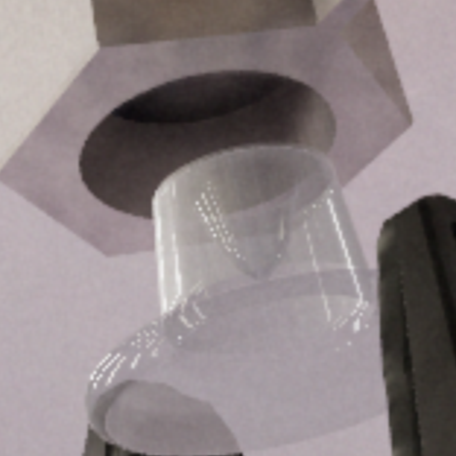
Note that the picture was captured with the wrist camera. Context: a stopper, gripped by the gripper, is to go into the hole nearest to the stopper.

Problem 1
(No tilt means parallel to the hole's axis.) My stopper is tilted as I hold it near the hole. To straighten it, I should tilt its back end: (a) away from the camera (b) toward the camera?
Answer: b

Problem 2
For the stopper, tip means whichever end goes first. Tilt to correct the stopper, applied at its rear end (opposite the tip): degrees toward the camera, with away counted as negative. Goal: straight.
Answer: 5°

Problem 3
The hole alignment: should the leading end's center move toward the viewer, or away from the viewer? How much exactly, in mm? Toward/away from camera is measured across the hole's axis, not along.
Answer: 4 mm toward

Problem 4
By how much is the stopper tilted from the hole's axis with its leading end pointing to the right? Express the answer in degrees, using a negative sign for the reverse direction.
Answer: 0

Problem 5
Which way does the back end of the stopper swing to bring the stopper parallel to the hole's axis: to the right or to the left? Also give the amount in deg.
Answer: 0 degrees

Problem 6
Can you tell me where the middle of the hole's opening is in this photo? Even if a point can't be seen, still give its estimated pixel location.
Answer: [210, 150]

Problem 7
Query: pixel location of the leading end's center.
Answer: [244, 189]

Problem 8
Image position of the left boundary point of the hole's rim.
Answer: [81, 178]

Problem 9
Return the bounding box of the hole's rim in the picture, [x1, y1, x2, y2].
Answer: [79, 70, 336, 220]

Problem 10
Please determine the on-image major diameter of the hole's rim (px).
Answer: 261

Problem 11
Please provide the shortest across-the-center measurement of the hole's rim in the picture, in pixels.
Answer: 142

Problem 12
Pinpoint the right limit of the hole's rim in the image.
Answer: [336, 123]

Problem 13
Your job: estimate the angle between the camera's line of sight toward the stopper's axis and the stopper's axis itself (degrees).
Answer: 64

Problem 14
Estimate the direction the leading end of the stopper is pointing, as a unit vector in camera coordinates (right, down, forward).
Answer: [-0.22, -0.80, 0.55]

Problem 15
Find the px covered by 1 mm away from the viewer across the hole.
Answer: 5.1

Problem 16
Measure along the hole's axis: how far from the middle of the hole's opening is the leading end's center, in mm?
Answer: 3 mm

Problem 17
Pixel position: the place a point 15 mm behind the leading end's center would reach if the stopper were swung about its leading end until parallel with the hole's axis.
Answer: [270, 314]
